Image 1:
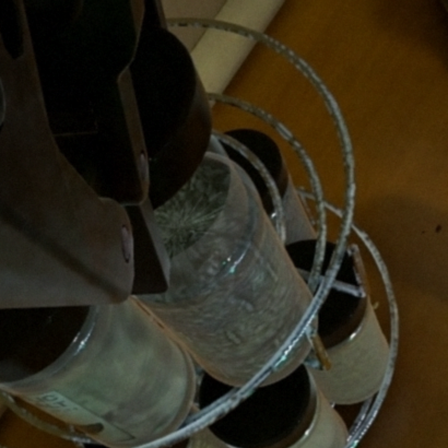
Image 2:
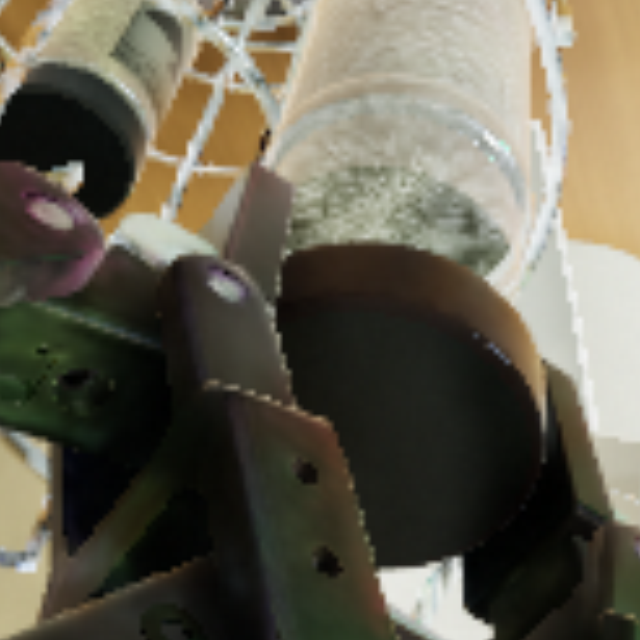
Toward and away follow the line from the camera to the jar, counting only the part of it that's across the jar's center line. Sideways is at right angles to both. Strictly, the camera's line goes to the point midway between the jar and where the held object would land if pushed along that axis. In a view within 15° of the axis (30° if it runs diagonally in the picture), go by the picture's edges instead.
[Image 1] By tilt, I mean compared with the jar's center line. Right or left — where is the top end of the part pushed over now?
It is pushed over to the right.

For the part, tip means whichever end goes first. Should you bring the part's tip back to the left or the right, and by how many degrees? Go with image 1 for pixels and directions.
The right, 5°

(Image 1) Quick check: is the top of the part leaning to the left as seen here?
No.

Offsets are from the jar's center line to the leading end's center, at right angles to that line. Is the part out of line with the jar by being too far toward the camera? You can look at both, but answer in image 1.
Yes

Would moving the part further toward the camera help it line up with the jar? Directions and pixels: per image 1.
No

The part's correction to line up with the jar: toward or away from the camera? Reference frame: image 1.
Away
